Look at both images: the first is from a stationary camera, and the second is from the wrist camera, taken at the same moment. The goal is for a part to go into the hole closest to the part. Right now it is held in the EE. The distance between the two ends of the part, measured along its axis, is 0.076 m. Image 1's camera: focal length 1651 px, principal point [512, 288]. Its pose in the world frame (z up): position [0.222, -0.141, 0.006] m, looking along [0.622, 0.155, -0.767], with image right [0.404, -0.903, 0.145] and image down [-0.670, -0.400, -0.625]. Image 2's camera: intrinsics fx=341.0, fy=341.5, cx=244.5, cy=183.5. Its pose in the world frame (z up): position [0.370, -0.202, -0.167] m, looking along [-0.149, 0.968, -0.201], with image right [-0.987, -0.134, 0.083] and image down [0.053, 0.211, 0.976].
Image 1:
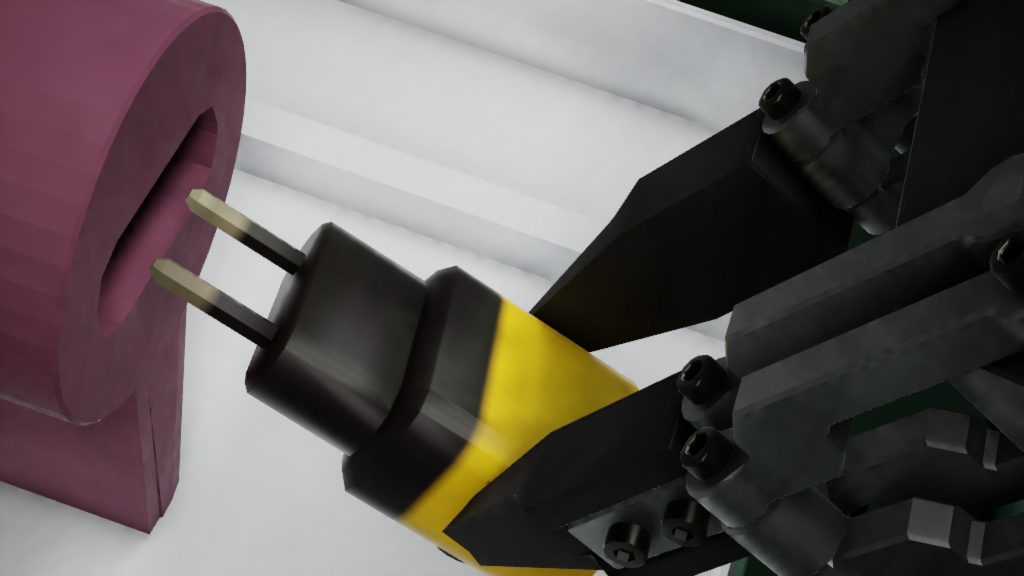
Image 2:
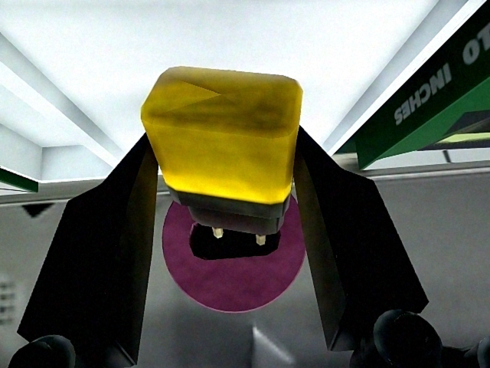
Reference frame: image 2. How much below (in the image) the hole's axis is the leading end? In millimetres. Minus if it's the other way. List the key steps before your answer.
Leading end at [239, 239], hole at [234, 236]
Gap along the axis ≈ 2.6 mm
Pushed straight in, it lands at [239, 239]
Its miss has a component of 3.1 px toward the bottom of the picture
Scale that way ≈ 2.37 px/mm
Offset = 3.1 / 2.37 = 1.3 mm
Final answer: 1.3
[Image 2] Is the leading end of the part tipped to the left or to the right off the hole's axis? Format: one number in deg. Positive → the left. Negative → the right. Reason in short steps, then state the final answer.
Leading end at [239, 239]
50 mm back along its center line: [230, 162]
If it were straight, that would be at [240, 230]
The difference has a component of 10.9 px to the left
At about 3.47 px/mm, that's 10.9 / 3.47 = 3.1 mm
Its tail end leans asin(3.1 / 50) = 4° that way, so its leading end points to the right
Final answer: -4
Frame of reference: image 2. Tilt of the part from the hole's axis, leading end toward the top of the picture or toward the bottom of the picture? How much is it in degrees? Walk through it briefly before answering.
Leading end at [239, 239]
50 mm back along its center line: [230, 162]
If it were straight, that would be at [240, 230]
The difference has a component of 70.8 px toward the top of the picture
At about 3.43 px/mm, that's 70.8 / 3.43 = 20.6 mm
Its tail end leans asin(20.6 / 50) = 24° that way, so its leading end points toward the bottom of the picture
Final answer: 24° down
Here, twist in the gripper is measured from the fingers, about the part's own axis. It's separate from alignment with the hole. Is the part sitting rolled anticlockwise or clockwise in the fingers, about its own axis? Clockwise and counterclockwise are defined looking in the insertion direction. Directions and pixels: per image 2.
clockwise
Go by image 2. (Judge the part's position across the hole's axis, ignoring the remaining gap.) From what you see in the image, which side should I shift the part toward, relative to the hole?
The left
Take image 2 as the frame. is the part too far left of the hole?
no
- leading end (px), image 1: [171, 228]
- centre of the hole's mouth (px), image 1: [160, 219]
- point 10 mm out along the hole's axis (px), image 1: [226, 241]
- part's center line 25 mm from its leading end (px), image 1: [320, 322]
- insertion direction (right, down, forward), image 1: [-0.94, -0.32, 0.08]
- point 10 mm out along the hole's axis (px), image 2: [234, 235]
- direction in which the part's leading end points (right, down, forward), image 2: [0.05, 0.59, 0.81]
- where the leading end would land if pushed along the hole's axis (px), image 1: [154, 222]
